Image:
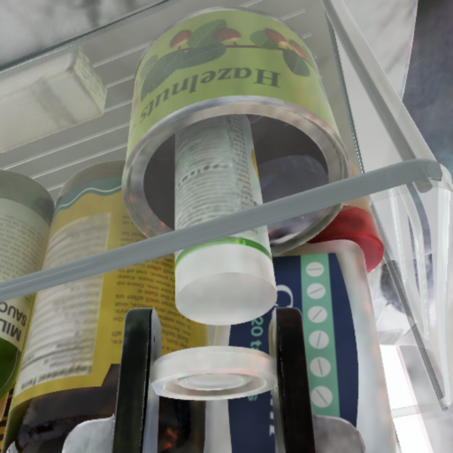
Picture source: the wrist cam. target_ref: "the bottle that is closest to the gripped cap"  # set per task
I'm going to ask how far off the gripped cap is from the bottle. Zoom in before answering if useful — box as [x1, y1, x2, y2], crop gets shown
[140, 220, 350, 430]
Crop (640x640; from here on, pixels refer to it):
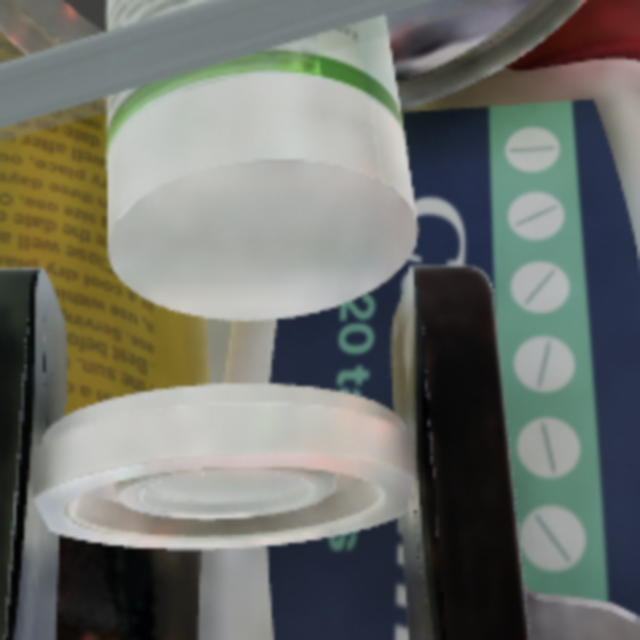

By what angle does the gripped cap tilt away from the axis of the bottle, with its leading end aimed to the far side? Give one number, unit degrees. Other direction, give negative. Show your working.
Leading end at [224, 438]
10 mm back along its center line: [228, 559]
If it were straight, that would be at [230, 555]
The difference has a component of 6.1 px to the far side
At about 4.29 px/mm, that's 6.1 / 4.29 = 1.4 mm
Its tail end leans asin(1.4 / 10) = 8° that way, so its leading end points to the near side
So: -8

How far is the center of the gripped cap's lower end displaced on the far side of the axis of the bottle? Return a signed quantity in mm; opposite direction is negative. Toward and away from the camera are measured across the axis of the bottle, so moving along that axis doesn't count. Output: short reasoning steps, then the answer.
Leading end at [224, 438], bottle at [263, 248]
Gap along the axis ≈ 17.3 mm
Pushed straight on, it lands at [216, 262]
Its miss has a component of 11.6 px to the far side
Scale that way ≈ 5.5 px/mm
Offset = 11.6 / 5.5 = 2.1 mm
So: +2.1

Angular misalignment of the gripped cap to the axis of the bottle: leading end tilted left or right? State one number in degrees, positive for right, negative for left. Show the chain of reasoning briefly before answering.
Leading end at [224, 438]
10 mm back along its center line: [228, 559]
If it were straight, that would be at [230, 555]
The difference has a component of 2.6 px left
At about 12.12 px/mm, that's 2.6 / 12.12 = 0.2 mm
Its tail end leans asin(0.2 / 10) = 1° that way, so its leading end points right
So: +1
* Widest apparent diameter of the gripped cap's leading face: 365 px
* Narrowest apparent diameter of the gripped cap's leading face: 102 px
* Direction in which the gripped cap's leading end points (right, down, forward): [-0.04, -0.85, 0.52]
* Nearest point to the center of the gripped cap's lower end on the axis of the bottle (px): [276, 424]
